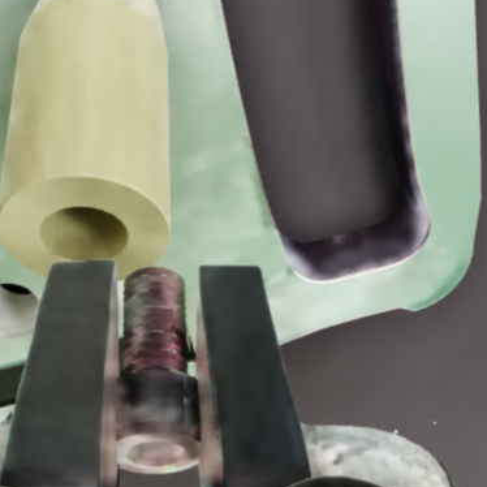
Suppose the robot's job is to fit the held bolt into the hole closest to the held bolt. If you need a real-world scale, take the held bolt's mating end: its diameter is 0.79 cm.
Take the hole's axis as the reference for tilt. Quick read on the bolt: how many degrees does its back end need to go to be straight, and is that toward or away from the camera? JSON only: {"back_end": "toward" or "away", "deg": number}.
{"back_end": "away", "deg": 2}

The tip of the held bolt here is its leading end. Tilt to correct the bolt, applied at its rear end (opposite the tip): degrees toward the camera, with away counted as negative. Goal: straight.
-2°

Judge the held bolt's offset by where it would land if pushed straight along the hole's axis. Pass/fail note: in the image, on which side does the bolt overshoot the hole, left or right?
Right
